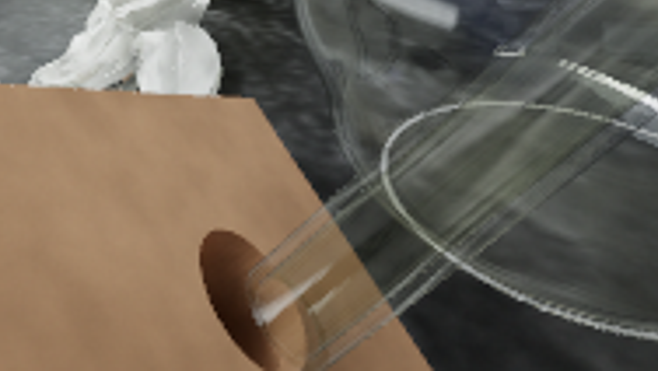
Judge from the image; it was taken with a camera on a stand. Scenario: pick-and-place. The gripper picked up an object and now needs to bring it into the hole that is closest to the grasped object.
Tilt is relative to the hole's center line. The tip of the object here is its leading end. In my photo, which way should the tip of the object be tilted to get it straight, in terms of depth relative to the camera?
Toward the camera
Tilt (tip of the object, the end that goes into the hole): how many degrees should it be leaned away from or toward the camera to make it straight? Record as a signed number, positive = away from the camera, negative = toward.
-2°
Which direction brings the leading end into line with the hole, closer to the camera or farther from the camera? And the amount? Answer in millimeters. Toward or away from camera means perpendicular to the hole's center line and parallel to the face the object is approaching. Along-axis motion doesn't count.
closer, 2.0 mm
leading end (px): (286, 317)
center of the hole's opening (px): (252, 297)
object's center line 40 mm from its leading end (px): (609, 49)
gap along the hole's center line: 0.9 mm
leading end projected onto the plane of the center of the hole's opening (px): (280, 322)
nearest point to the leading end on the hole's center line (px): (258, 293)
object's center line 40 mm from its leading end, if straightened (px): (634, 68)
